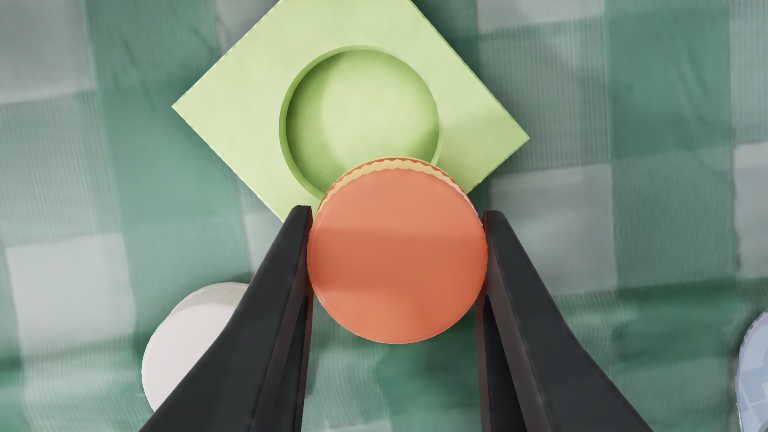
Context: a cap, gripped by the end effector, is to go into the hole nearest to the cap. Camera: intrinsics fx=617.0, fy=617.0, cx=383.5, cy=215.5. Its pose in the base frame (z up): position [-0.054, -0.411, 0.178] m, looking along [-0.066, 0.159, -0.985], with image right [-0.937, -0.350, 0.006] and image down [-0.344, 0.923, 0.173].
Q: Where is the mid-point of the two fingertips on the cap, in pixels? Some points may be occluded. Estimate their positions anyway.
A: (396, 224)
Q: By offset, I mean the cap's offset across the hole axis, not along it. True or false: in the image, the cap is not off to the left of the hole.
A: True
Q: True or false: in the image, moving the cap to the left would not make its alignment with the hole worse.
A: True
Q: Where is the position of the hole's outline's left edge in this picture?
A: (278, 130)
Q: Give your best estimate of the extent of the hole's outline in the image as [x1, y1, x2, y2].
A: [278, 44, 443, 211]
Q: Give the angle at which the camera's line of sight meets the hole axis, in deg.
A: 3 deg
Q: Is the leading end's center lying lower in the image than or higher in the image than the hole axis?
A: Lower
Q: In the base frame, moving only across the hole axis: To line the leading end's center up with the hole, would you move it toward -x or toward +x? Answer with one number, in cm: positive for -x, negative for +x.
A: -1.4
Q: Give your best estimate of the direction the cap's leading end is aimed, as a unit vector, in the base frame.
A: [0.00, -0.02, -1.00]
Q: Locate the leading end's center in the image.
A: (395, 238)
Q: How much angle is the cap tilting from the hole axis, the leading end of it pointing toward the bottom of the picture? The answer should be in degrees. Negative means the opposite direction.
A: -1
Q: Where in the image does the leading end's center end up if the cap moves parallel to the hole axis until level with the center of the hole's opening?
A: (394, 228)
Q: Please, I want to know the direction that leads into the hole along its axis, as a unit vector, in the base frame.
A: [0.00, 0.00, -1.00]
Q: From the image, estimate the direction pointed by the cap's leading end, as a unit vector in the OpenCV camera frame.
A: [0.00, -0.19, 0.98]
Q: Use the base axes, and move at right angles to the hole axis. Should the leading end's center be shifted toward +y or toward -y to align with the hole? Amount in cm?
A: -y, 1.7 cm
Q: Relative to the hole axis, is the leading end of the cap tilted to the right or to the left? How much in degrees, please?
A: 0 deg
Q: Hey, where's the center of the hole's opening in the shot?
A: (361, 130)
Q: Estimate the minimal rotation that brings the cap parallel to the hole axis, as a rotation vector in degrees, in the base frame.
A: [1, 0, 0]
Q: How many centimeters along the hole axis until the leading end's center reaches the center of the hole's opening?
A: Can't tell exactly when looking along the axis: about 0 to 1.4 cm. A side view would settle it.
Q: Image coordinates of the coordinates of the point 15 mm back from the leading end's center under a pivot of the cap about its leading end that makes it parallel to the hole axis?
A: (397, 256)
